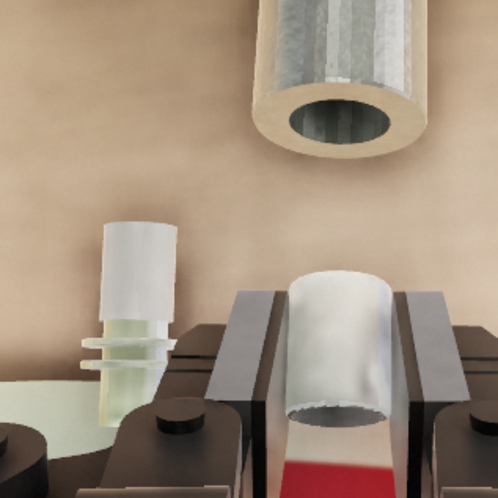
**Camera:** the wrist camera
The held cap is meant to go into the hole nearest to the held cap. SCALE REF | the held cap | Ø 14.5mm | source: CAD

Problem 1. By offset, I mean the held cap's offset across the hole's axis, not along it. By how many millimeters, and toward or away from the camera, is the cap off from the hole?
1.9 mm toward the camera.
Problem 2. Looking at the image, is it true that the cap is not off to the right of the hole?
No
